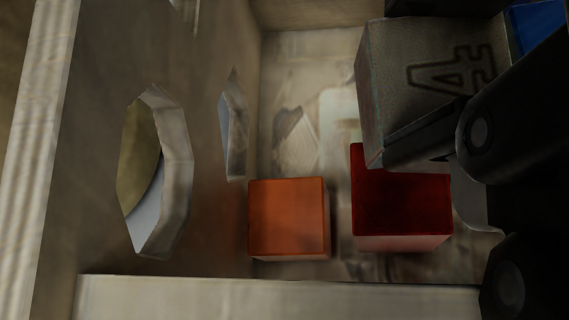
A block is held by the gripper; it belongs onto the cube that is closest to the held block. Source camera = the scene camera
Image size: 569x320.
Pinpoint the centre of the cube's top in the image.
x=399, y=186

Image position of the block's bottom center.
x=414, y=109

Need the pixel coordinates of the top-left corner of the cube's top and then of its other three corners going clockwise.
x=349, y=141, x=446, y=137, x=454, y=235, x=351, y=236

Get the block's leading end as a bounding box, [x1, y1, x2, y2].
[352, 51, 479, 170]

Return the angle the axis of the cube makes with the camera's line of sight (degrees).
13°

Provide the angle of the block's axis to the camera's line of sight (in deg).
19°

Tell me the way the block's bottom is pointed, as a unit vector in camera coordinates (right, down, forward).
[0.05, 0.16, 0.99]

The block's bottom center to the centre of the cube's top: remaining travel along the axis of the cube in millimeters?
Hard to tell when looking along the axis: probably 14 to 30 mm. A look from the side would help.

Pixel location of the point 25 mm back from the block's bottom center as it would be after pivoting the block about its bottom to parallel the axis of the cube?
x=423, y=68

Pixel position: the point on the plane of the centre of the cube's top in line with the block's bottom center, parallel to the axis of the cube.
x=409, y=133

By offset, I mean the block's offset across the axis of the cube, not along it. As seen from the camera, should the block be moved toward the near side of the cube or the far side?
near

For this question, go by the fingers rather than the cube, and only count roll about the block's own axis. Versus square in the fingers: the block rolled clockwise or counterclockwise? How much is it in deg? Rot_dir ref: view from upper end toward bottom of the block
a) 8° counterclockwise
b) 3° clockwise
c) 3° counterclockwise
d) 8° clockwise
a

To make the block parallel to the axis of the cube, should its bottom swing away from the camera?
no

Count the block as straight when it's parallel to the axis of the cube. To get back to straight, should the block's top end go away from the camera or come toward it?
Away

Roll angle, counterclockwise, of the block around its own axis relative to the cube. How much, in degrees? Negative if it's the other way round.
5

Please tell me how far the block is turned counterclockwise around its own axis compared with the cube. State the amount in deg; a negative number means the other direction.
5
